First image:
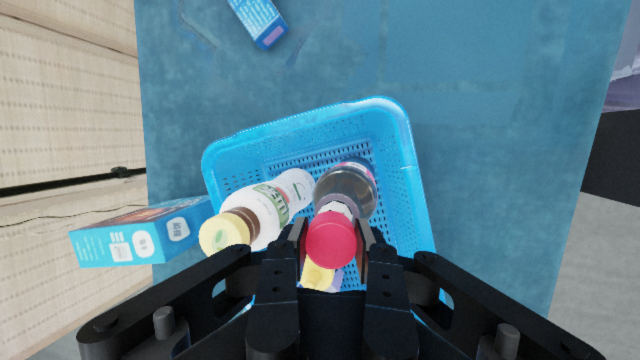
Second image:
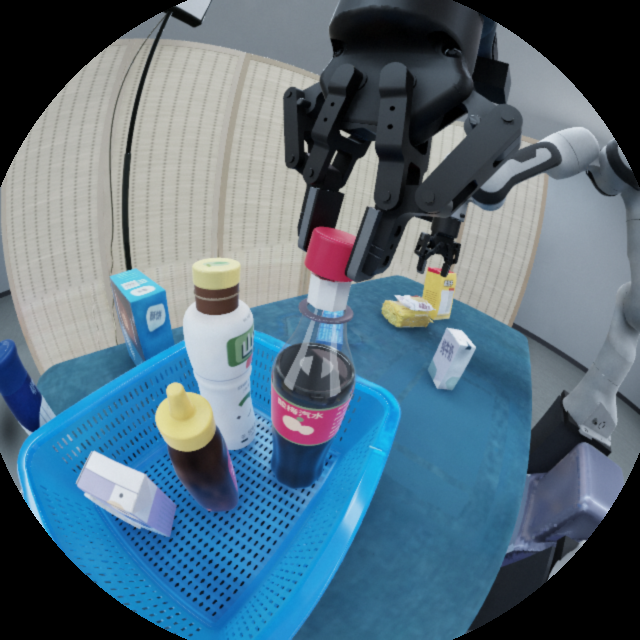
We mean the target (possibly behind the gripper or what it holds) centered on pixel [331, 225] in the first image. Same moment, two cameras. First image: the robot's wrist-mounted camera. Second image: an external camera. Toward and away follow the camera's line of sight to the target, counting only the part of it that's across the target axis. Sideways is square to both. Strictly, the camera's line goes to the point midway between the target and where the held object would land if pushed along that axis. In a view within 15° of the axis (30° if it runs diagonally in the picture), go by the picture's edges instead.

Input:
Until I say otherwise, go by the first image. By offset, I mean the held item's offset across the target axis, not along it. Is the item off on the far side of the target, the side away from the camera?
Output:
Yes
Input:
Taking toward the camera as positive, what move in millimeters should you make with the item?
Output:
3.2 mm
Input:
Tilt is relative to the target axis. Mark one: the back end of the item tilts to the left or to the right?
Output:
right
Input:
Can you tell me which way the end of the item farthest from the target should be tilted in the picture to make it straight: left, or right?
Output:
Left
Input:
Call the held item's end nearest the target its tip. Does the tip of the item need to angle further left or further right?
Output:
Further right
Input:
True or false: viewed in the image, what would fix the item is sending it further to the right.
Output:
False
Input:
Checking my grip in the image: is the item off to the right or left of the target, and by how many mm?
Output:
Right, 1.5 mm
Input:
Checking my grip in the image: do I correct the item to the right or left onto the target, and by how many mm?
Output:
Left, 1.5 mm
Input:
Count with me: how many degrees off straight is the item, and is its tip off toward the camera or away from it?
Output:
4 degrees, away from the camera.
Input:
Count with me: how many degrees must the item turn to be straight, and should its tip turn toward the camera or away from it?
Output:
4 degrees, toward the camera.
